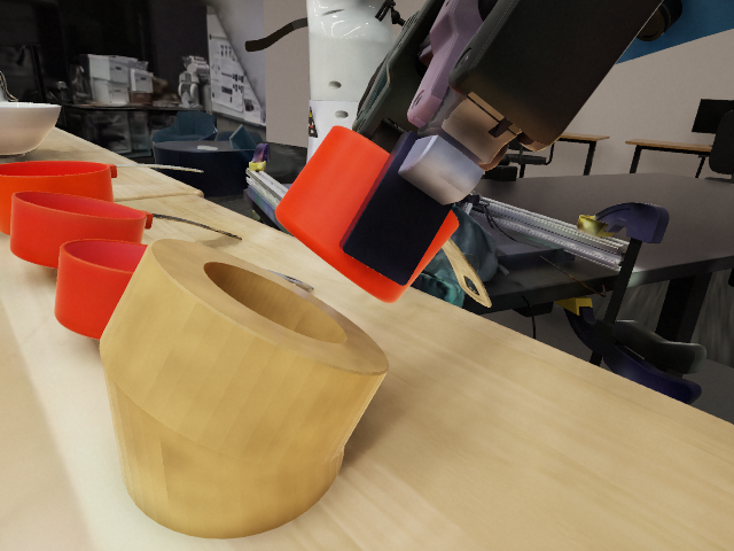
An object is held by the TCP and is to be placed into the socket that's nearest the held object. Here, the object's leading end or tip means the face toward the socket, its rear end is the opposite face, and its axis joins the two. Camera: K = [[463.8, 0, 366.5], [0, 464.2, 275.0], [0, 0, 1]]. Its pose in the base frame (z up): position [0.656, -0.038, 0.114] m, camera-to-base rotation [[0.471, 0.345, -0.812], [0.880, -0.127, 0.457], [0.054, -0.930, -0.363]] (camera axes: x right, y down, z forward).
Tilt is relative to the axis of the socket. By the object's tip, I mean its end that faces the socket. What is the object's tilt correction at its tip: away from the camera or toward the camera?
The tip needs 1.8° away from the camera.
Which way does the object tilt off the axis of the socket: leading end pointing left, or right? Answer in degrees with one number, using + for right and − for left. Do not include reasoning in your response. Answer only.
-8.6
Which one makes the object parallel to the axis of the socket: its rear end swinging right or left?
Left
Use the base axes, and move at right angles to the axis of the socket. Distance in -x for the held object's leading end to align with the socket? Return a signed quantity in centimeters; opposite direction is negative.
0.3
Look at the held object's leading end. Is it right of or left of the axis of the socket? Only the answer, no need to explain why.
Right
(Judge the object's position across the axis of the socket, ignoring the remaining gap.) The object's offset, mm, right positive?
9 mm
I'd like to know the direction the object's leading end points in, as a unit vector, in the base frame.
[-0.05, -0.62, -0.78]
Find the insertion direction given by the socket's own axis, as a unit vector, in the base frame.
[0.00, -0.51, -0.86]
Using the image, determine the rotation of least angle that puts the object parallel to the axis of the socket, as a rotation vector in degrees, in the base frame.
[8, -2, 1]
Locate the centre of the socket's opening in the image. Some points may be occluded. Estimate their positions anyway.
[278, 300]
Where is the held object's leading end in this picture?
[332, 261]
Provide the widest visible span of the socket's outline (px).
161
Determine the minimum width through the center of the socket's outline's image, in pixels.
36
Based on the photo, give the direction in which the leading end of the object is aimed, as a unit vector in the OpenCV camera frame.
[-0.61, 0.79, 0.03]
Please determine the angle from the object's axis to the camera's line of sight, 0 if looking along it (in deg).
86.7
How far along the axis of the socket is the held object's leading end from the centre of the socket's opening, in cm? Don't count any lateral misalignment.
2.0 cm
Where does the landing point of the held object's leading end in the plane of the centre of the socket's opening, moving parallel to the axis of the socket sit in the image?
[303, 312]
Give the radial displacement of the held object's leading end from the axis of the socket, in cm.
1.0
